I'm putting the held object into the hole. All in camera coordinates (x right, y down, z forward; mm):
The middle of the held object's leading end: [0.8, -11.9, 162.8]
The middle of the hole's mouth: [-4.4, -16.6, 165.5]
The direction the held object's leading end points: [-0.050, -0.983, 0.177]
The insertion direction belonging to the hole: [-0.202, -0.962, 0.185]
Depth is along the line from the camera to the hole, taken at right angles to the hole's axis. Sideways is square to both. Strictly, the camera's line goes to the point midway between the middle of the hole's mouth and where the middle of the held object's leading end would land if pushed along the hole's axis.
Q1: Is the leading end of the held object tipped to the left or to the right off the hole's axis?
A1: right
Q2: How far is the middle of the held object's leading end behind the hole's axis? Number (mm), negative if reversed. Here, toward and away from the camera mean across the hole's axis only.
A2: -2
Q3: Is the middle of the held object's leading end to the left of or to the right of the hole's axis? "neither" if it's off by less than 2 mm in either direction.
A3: right
